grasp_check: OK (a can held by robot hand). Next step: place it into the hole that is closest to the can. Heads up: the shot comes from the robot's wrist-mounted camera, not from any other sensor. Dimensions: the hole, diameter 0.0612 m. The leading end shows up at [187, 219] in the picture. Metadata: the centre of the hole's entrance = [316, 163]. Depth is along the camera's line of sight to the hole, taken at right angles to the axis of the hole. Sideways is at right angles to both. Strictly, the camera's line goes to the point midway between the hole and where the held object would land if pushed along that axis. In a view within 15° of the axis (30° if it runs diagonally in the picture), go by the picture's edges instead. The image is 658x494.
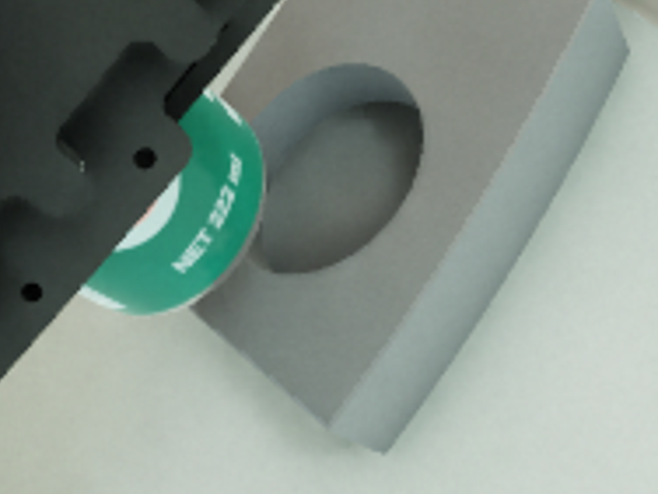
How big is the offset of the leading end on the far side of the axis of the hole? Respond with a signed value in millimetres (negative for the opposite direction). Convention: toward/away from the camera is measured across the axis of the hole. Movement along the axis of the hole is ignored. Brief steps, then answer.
Leading end at [187, 219], hole at [316, 163]
Gap along the axis ≈ 16.9 mm
Pushed straight in, it lands at [227, 247]
Its miss has a component of 19.3 px farther from the camera
Scale that way ≈ 2.7 px/mm
Offset = 19.3 / 2.7 = 7.1 mm
=> 7.1

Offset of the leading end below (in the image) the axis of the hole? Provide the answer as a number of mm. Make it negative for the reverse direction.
31.4

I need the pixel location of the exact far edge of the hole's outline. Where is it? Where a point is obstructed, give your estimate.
[252, 121]

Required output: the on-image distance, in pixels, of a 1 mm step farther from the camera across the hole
2.8

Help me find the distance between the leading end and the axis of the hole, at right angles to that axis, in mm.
32.3
